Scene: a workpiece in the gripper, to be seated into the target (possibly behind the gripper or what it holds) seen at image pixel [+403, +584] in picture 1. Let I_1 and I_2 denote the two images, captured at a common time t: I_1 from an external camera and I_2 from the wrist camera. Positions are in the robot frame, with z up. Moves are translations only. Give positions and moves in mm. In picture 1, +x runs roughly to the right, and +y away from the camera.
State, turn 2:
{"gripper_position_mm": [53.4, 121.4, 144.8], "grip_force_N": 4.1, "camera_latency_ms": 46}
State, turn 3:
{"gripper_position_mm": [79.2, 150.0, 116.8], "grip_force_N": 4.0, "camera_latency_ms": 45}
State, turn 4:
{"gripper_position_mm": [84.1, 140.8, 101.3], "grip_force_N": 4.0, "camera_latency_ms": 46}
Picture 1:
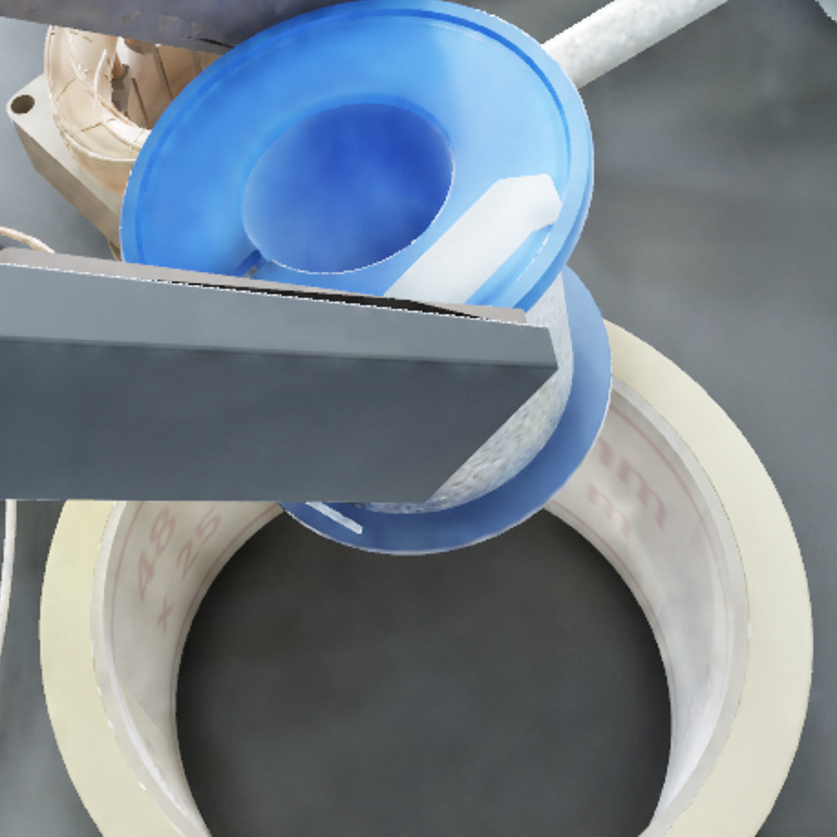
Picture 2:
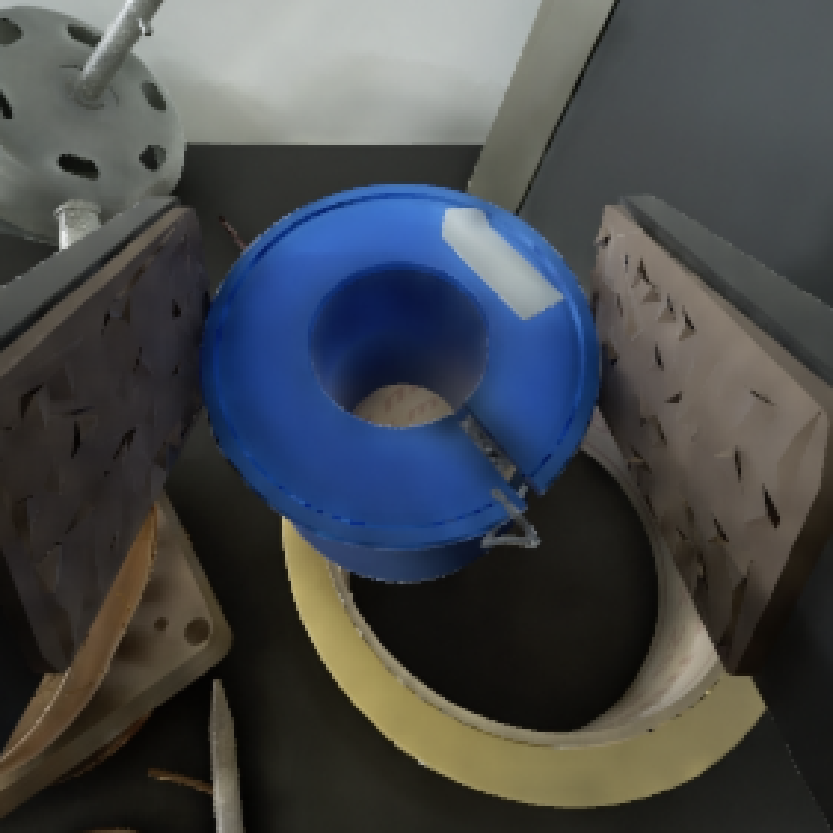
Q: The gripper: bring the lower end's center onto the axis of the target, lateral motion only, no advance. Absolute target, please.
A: [83.4, 115.0, 101.3]
